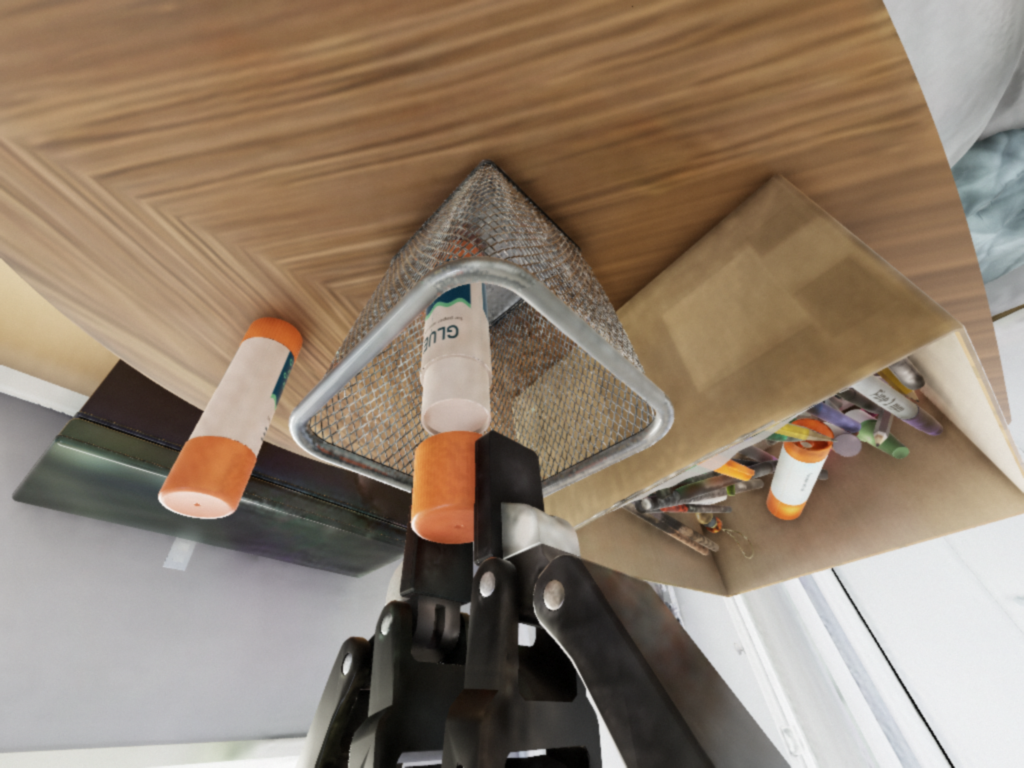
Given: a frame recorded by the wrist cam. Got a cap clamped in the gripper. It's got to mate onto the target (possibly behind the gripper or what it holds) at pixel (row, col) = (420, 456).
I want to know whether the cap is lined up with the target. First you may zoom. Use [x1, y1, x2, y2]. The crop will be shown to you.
[340, 330, 550, 540]
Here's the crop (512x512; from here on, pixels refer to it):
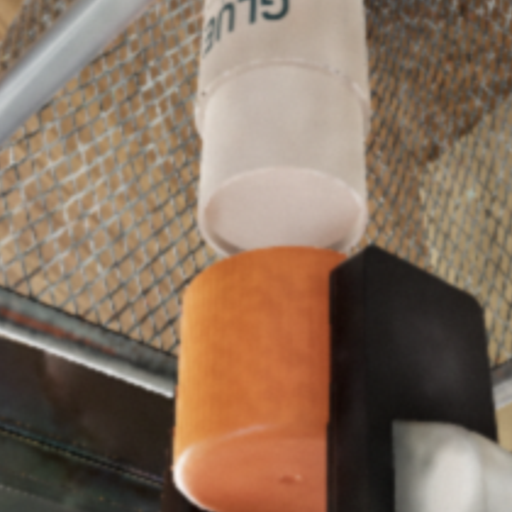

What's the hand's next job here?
Shift the cap 1 mm left and 2 mm towards the camera. Then push it straight on.

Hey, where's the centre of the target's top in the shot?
(283, 221)

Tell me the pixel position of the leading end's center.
(288, 304)

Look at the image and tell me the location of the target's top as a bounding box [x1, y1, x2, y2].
[197, 166, 366, 269]

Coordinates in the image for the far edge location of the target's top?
(282, 270)

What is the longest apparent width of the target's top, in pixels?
170

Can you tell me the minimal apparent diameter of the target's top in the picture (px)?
103

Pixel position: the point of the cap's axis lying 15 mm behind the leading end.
(289, 407)

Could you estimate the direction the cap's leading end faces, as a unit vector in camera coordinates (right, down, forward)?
[-0.09, -0.74, 0.66]

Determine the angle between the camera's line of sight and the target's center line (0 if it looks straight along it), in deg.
53

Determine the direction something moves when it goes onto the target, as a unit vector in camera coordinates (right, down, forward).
[-0.08, -0.74, 0.67]

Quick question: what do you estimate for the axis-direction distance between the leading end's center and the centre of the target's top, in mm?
12

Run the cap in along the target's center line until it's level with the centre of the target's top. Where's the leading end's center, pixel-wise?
(288, 231)

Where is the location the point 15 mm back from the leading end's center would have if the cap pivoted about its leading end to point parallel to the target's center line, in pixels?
(287, 406)
